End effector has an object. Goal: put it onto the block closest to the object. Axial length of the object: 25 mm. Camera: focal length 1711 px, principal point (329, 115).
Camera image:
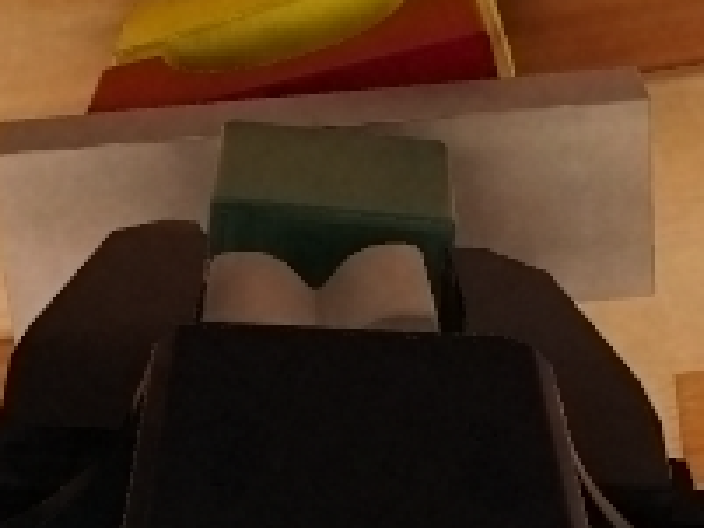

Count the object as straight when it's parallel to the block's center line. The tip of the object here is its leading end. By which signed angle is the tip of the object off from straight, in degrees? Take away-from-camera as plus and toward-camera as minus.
+8°

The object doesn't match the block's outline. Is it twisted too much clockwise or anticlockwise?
anticlockwise

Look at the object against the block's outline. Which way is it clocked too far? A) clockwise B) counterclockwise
B
